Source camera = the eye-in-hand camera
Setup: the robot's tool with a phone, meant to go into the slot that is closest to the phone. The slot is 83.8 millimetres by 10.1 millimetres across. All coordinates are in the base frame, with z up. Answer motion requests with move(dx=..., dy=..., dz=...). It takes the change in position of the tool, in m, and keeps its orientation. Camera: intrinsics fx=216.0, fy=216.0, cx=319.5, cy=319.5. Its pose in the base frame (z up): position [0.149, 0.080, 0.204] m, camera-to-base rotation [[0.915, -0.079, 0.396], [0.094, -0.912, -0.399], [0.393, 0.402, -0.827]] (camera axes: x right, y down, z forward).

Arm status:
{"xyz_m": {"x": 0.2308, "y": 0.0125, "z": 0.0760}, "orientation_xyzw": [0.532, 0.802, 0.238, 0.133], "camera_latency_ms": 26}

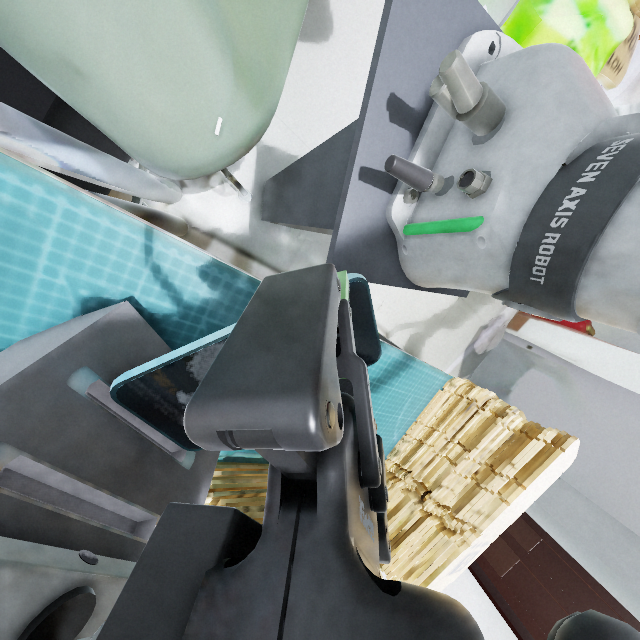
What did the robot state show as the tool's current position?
{"x": 0.2308, "y": 0.0125, "z": 0.0760}
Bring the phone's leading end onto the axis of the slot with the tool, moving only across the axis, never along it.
move(dx=-0.0018, dy=0.0018, dz=0.0026)
